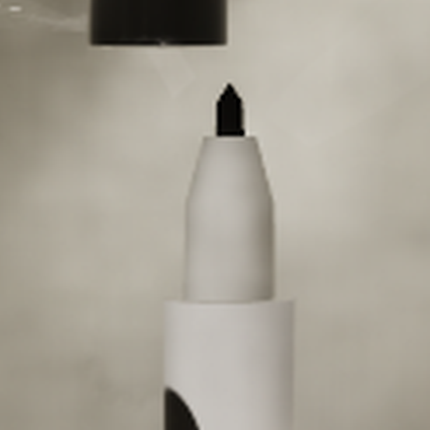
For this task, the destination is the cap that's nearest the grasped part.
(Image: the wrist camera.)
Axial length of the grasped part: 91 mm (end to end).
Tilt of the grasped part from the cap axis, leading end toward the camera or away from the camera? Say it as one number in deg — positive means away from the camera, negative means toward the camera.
+1
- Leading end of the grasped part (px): (229, 81)
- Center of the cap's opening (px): (158, 46)
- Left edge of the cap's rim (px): (106, 46)
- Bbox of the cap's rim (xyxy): [107, 45, 208, 47]
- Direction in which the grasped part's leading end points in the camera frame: [-0.01, -0.98, -0.22]
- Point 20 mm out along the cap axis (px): (156, 321)
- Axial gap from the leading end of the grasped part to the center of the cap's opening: 2.5 mm
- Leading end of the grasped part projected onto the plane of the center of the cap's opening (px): (230, 46)
